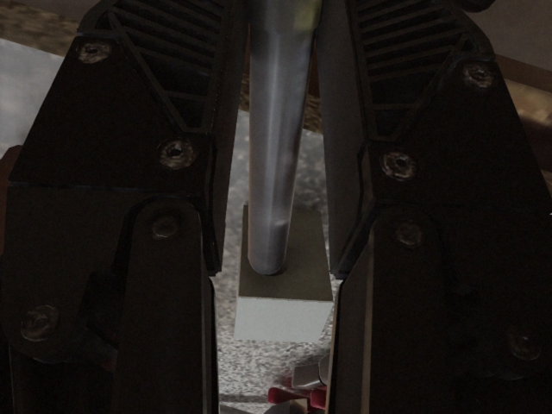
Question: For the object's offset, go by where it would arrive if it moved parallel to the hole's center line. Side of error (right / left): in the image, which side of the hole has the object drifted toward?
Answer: Left

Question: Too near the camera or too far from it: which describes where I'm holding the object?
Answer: Too near the camera.

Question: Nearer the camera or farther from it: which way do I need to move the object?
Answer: Farther from it.

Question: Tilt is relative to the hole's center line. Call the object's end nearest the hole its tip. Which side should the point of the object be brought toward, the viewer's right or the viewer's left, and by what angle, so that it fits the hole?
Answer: The viewer's left, 4°

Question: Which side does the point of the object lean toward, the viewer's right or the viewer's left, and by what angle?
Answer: The viewer's right, 4°
